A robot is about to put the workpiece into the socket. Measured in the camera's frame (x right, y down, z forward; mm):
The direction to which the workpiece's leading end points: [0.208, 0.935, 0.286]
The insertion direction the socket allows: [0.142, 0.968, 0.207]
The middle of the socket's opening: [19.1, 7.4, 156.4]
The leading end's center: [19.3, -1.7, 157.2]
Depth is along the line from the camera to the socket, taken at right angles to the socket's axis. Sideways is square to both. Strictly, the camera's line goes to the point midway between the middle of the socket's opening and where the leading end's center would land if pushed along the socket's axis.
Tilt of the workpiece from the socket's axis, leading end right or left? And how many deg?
3° right

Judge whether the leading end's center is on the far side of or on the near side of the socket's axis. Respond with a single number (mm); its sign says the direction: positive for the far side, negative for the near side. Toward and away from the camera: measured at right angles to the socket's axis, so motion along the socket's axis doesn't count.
2.8

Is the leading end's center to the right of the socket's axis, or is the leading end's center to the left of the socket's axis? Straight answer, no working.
Right

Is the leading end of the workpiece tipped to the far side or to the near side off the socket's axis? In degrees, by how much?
5° to the far side
